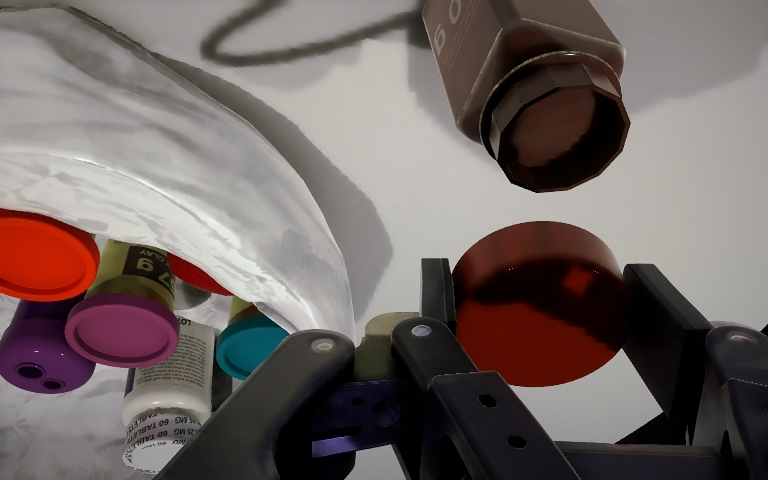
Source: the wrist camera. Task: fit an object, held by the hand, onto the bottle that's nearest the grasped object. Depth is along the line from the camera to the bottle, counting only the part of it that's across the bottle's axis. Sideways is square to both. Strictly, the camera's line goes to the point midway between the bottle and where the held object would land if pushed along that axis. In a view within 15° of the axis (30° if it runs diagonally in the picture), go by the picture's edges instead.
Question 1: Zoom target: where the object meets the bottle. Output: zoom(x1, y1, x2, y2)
zoom(340, 0, 720, 380)
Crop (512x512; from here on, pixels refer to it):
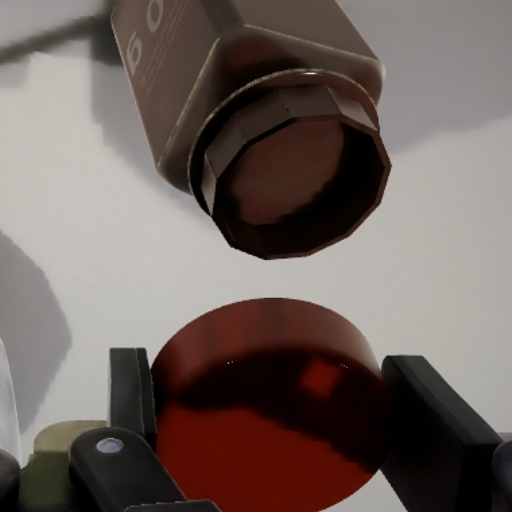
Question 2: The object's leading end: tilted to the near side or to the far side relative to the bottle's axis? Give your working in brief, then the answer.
If it were straight, the object would be seen about 54° from end-on
It's seen about 41° from end-on
Its rear end leans 54 - 41 = 13° to the near side, so its leading end points to the far side
=> Far side
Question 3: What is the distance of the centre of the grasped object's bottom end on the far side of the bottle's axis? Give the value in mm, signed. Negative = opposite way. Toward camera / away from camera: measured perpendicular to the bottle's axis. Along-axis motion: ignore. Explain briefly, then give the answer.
Leading end at (259, 391), bottle at (300, 192)
Gap along the axis ≈ 38.1 mm
Pushed straight on, it lands at (214, 260)
Its miss has a component of 29.1 px to the far side
Scale that way ≈ 3.35 px/mm
Offset = 29.1 / 3.35 = 8.7 mm
=> 8.7
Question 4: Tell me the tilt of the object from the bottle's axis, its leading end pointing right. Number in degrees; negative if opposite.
3
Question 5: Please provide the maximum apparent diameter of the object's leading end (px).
234 px
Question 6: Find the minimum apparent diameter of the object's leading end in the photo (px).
174 px
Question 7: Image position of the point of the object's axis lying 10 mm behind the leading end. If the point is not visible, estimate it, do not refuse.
(267, 426)
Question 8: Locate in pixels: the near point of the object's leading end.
(221, 304)
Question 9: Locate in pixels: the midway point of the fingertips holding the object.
(254, 391)
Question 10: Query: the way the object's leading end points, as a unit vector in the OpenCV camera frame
[0.05, -0.57, 0.82]
